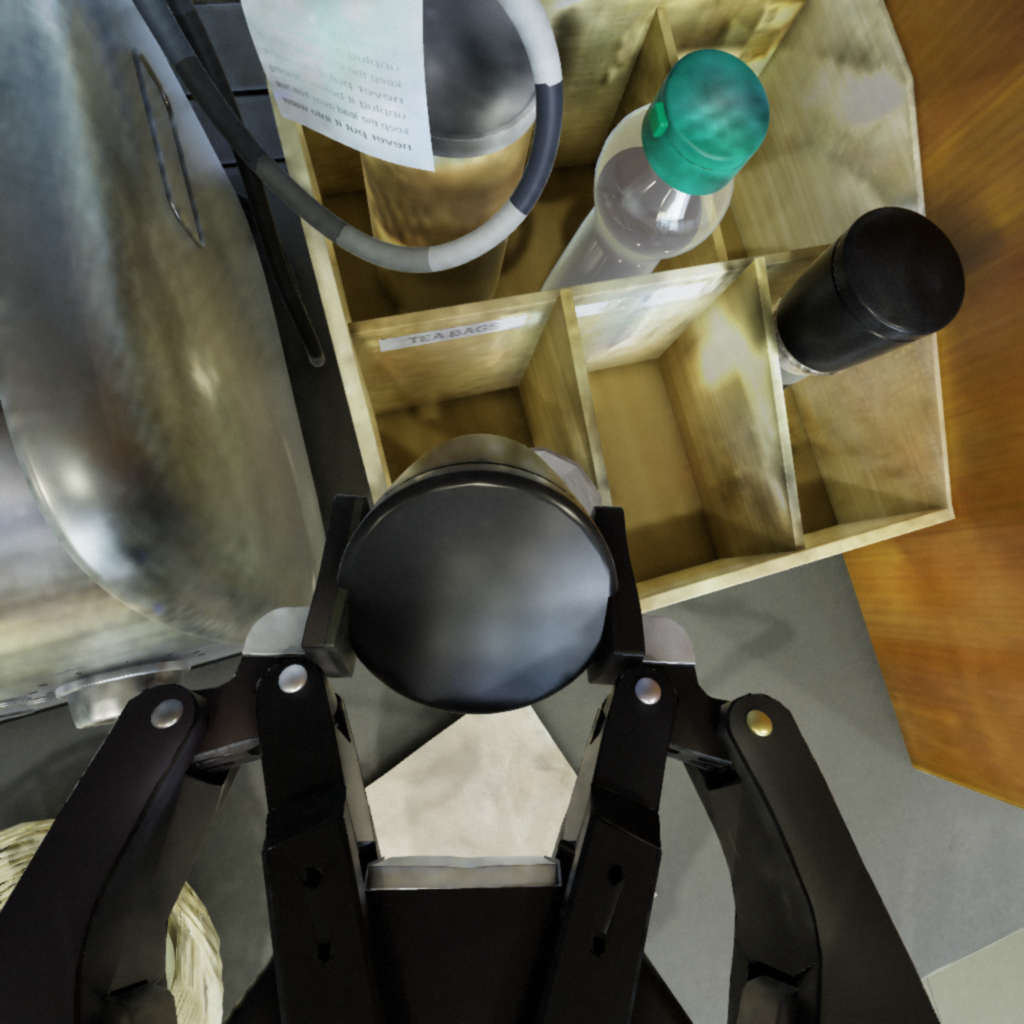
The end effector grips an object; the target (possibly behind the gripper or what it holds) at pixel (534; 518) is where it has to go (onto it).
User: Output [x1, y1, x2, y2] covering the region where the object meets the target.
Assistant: [300, 300, 700, 700]
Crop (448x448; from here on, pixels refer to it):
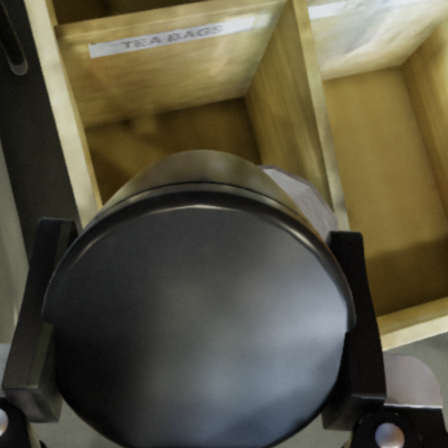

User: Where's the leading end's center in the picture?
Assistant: [202, 240]

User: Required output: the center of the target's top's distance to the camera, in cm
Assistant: 17.1 cm

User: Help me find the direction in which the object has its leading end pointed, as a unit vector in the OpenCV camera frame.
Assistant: [-0.06, -0.37, 0.93]

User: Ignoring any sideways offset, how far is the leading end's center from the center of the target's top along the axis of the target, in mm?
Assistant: Can't tell exactly when looking along the axis: roughly 2 to 20 mm. A side view would help.

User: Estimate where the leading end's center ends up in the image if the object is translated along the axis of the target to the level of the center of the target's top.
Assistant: [198, 246]

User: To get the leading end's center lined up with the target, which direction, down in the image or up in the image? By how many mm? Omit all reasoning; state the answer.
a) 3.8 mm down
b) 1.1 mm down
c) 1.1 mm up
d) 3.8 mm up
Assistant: c

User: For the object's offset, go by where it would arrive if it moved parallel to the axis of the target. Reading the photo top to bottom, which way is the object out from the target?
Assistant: Toward the bottom

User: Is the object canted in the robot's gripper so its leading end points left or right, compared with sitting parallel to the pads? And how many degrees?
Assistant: left, 1 degree

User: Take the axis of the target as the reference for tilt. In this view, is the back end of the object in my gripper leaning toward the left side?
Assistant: Yes

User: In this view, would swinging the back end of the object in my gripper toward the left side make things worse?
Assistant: Yes

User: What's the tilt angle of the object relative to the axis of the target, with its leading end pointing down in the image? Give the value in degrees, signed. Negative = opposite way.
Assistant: -30
